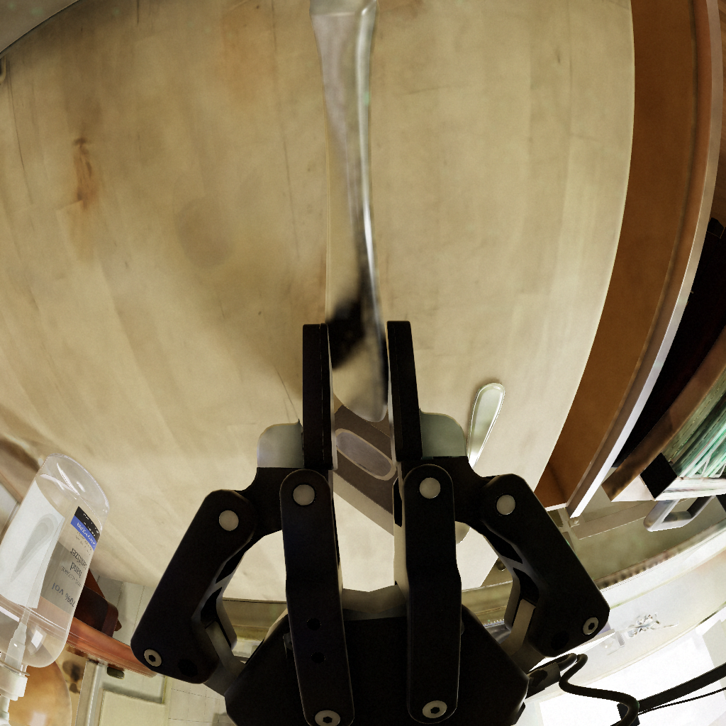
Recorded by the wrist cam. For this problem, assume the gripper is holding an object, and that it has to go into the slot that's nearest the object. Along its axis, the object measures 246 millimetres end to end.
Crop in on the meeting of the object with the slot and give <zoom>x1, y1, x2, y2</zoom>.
<zoom>240, 260, 510, 530</zoom>
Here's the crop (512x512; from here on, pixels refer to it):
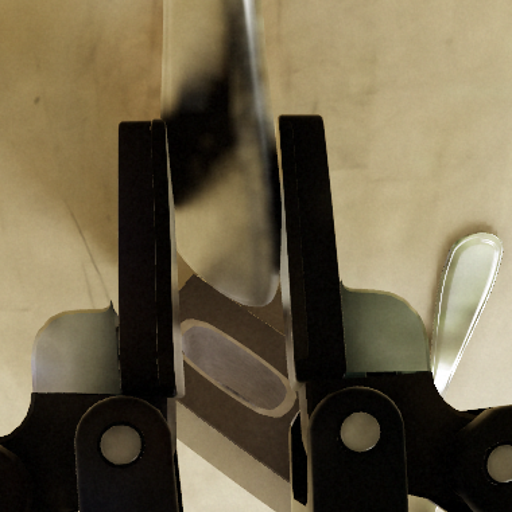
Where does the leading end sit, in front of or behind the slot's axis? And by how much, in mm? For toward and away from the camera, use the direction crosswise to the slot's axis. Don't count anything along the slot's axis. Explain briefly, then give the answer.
Leading end at (224, 284), slot at (232, 366)
Gap along the axis ≈ 29.6 mm
Pushed straight in, it lands at (230, 343)
Its miss has a component of 23.7 px away from the viewer
Scale that way ≈ 4.11 px/mm
Offset = 23.7 / 4.11 = 5.8 mm
Answer: 5.8 mm behind
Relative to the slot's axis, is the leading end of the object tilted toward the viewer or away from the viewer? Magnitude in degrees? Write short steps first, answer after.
If it were straight, the object would be seen about 27° from end-on
It's seen about 27° from end-on
Its rear end leans 27 - 27 = 0°
Answer: 0°
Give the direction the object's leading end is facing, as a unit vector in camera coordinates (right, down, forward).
[0.02, 0.57, 0.82]
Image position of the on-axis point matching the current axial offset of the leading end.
(226, 311)
